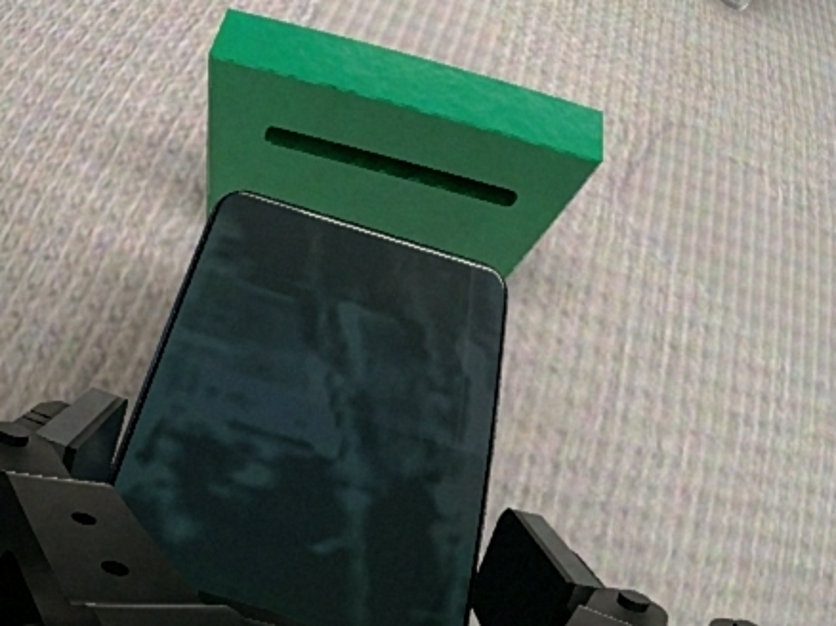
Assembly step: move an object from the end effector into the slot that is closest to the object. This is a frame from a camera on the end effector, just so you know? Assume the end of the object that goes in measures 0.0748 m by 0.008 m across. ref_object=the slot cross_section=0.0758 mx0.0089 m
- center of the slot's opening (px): (392, 166)
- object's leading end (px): (368, 232)
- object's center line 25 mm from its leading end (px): (347, 316)
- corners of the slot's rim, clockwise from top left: (266, 124), (520, 193), (510, 208), (263, 142)
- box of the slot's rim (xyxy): [263, 124, 520, 208]
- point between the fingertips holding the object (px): (304, 503)
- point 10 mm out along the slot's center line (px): (386, 195)
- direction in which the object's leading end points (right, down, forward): [0.22, -0.75, 0.63]
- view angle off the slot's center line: 55.4 degrees
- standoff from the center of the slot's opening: 33.0 mm
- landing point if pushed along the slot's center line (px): (390, 127)
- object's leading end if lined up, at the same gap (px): (371, 267)
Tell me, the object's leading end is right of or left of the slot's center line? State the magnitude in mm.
2.7 mm left
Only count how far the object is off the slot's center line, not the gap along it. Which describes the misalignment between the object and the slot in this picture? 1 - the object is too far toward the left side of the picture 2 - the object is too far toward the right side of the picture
1
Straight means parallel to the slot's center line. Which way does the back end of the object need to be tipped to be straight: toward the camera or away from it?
The back end needs to be tipped away from the camera.
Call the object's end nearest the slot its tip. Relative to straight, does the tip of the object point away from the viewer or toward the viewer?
away
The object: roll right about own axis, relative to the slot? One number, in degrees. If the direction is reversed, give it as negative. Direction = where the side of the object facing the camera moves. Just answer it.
2.1
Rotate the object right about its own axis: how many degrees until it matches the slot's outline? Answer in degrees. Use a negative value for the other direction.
-2.1
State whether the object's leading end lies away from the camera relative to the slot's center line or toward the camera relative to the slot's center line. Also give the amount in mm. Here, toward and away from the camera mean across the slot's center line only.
18.1 mm toward
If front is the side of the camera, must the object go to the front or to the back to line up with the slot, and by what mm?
To the back, 18.1 mm.
